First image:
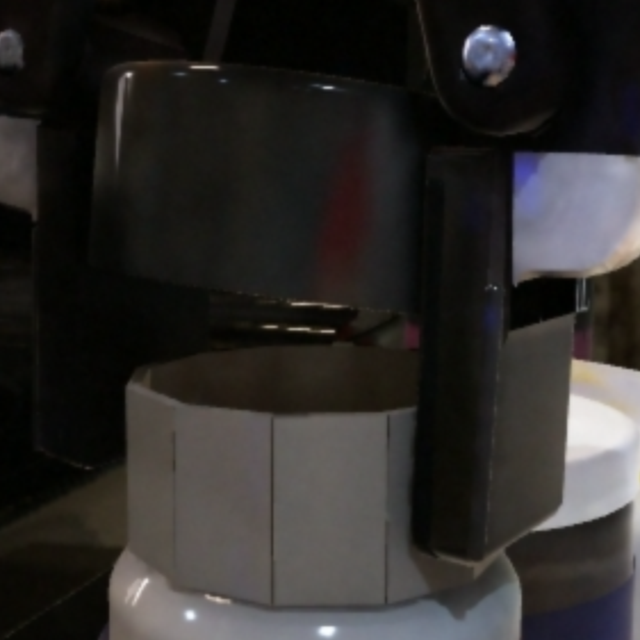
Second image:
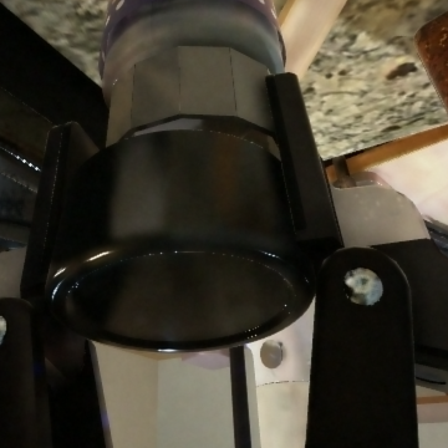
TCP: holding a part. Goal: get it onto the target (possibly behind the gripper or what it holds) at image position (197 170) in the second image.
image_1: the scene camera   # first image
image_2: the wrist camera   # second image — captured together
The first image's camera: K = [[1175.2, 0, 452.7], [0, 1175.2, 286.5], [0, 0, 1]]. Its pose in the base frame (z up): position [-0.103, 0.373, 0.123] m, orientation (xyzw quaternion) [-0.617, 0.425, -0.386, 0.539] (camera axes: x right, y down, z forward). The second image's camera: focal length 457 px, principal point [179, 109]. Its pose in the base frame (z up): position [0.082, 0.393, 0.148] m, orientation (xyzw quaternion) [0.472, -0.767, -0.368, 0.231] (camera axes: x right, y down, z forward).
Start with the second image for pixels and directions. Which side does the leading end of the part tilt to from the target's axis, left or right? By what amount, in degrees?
right, 1°
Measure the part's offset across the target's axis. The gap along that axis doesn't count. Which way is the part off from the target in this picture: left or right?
left
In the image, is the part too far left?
Yes
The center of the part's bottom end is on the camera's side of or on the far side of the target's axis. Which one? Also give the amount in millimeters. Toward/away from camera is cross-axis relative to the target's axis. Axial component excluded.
camera's side, 0.5 mm
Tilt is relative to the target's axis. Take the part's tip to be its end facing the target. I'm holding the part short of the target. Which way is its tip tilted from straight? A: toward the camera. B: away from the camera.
B
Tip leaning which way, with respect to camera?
Away from the camera.
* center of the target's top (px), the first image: [321, 374]
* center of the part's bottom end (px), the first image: [306, 297]
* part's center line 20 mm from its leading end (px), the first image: [324, 108]
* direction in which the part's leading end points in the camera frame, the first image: [-0.10, 1.00, 0.02]
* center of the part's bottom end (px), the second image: [182, 202]
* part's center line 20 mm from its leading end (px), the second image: [182, 302]
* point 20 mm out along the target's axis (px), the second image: [201, 264]
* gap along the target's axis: 7.7 mm
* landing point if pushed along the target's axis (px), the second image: [182, 169]
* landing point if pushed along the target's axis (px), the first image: [306, 369]
